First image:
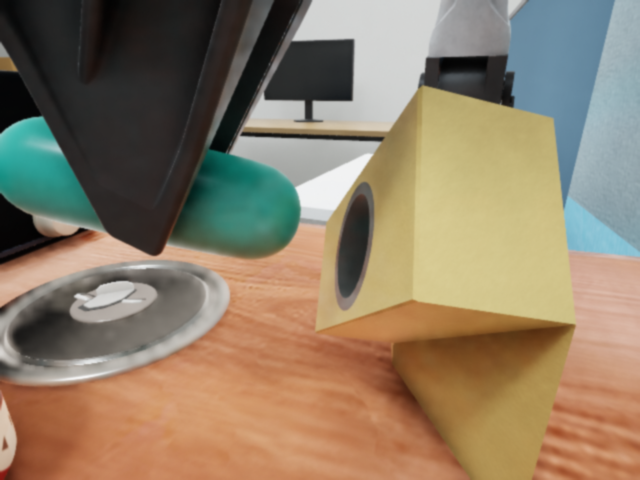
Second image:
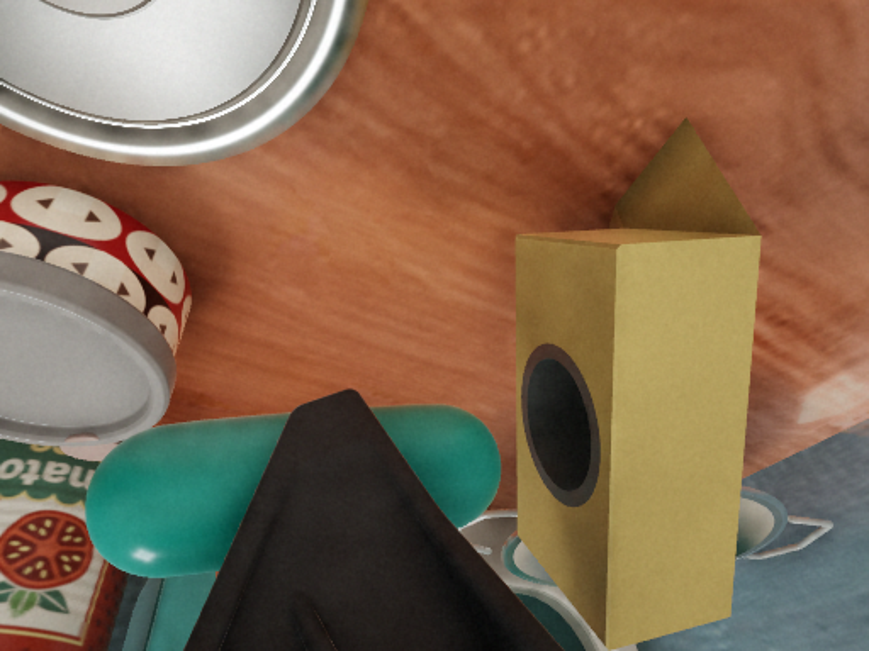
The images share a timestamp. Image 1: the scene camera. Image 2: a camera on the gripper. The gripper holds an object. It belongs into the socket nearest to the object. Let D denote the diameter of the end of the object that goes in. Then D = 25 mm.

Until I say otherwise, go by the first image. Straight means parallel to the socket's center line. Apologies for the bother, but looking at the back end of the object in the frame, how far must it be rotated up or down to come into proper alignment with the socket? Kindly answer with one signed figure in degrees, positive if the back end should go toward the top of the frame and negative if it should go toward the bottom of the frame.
-2°
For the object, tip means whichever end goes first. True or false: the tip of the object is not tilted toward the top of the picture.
True
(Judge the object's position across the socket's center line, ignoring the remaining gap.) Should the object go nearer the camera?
No
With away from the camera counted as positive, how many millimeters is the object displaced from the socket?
-3 mm
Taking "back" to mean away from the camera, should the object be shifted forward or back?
back
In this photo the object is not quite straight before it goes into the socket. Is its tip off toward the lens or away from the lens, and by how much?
Toward the lens, 6°
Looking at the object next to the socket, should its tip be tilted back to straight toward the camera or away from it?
Its tip should be tilted back away from the camera.
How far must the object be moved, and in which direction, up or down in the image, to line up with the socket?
4 mm down
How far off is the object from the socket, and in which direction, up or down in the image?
4 mm up
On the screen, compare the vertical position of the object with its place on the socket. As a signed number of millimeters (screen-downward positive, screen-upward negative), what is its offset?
-4 mm
